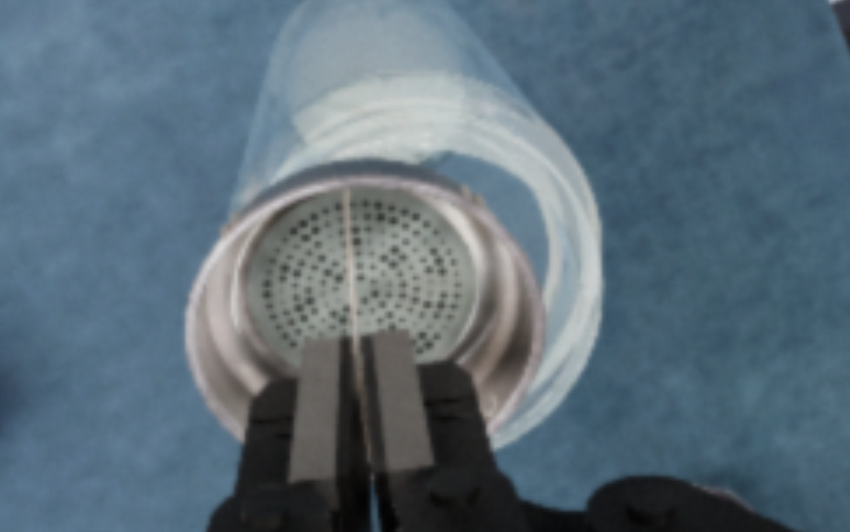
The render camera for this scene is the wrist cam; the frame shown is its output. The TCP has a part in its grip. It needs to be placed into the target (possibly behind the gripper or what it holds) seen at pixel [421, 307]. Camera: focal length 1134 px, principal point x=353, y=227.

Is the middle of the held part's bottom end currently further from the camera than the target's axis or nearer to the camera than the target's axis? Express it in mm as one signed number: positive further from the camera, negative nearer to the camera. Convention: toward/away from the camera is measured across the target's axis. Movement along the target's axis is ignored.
-6.6
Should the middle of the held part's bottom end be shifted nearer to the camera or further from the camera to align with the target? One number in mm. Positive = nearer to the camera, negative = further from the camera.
-6.6
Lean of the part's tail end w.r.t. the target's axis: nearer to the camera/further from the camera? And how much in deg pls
further, 8 degrees
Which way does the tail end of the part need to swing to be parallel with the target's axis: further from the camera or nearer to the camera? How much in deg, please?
nearer, 8 degrees
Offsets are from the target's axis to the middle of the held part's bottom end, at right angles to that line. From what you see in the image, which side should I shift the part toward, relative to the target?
The right
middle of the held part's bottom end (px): x=362, y=289
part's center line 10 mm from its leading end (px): x=365, y=323
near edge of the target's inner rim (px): x=396, y=151
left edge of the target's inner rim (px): x=260, y=334
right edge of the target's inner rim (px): x=583, y=281
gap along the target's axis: 4.4 mm
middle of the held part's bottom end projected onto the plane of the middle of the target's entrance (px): x=361, y=278
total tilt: 8 degrees
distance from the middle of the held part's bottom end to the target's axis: 10.9 mm
